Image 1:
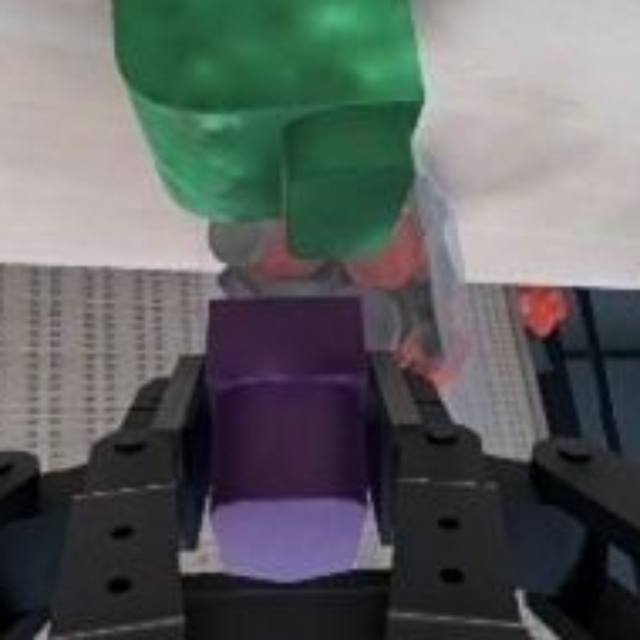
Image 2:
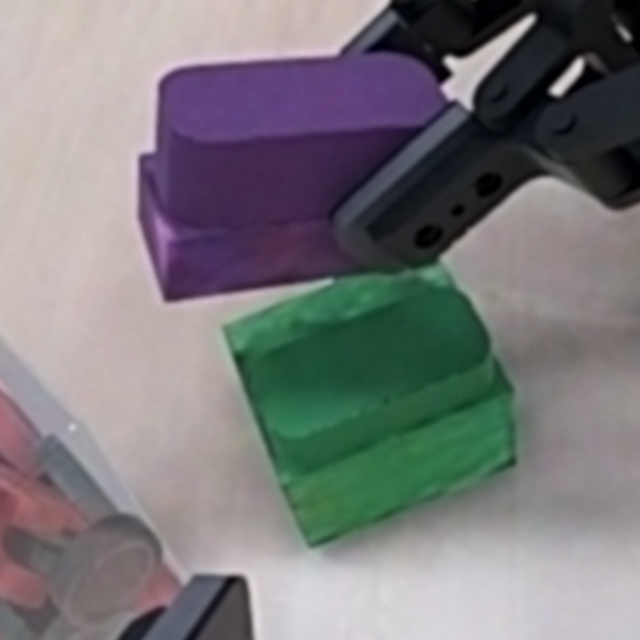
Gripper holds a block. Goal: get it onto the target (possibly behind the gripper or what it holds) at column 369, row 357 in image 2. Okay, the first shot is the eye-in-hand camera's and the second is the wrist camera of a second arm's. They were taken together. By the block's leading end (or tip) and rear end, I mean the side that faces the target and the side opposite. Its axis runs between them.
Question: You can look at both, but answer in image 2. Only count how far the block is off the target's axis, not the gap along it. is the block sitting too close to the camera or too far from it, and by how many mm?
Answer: too far from the camera, 15.1 mm
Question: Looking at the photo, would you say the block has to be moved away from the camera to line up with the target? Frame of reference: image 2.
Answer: No
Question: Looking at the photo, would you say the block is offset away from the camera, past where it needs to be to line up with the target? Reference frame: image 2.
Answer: Yes
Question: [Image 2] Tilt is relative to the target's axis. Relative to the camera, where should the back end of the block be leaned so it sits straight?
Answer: Toward the camera
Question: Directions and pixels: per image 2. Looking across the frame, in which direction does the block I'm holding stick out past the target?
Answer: To the left.
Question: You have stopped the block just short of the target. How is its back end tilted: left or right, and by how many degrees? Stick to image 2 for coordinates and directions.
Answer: Right, 18°
